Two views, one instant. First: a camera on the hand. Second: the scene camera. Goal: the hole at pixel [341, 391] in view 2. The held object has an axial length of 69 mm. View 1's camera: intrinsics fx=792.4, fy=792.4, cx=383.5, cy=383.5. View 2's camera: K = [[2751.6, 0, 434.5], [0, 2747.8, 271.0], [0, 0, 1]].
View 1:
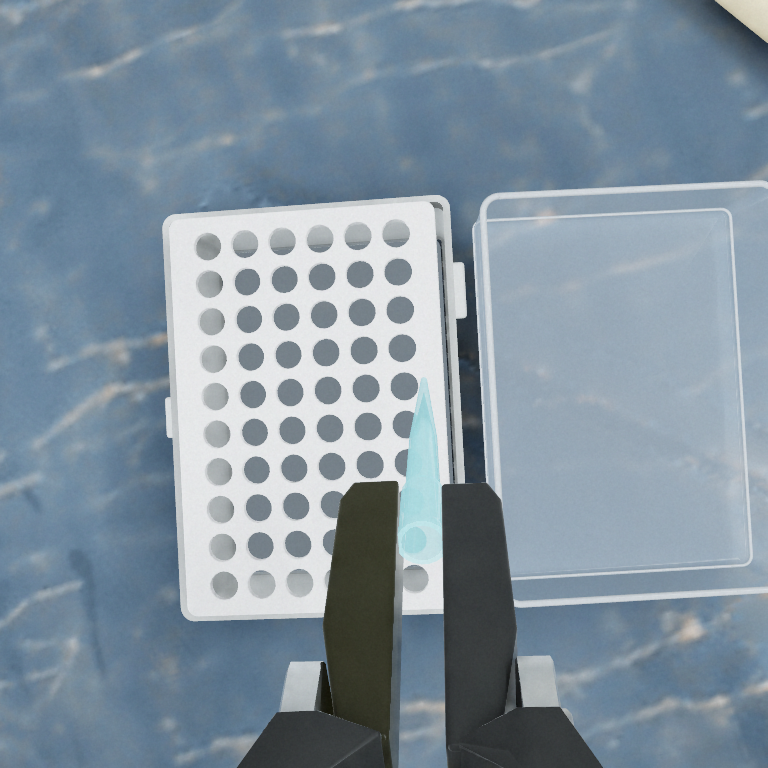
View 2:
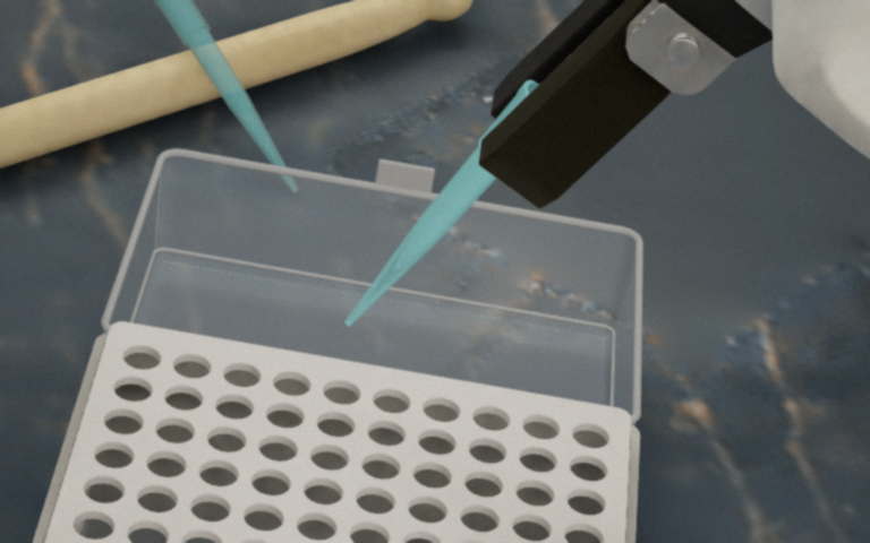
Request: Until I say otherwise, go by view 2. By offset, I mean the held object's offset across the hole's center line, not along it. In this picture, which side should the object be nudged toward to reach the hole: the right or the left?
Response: It should be nudged toward the right.

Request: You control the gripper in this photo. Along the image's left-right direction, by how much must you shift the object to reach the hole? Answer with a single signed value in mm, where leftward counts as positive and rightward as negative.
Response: -1.1 mm

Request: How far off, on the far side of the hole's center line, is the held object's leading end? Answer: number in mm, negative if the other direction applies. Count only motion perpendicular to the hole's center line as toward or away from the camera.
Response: 6.0

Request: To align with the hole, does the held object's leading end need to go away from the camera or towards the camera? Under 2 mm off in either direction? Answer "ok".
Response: Towards

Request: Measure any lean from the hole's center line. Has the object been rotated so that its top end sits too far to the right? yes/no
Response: yes

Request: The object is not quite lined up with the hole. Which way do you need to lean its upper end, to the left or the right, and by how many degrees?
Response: To the left, 26°
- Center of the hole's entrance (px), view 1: (404, 386)
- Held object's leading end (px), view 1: (423, 379)
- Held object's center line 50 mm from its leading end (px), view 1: (422, 483)
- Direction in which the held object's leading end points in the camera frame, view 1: [0.05, -0.42, 0.91]
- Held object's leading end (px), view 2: (348, 323)
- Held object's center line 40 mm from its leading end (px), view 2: (457, 196)
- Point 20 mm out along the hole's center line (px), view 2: (354, 316)
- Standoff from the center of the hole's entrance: 13.4 mm
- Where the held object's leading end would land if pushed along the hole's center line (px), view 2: (339, 373)
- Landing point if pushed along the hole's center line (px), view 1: (425, 380)
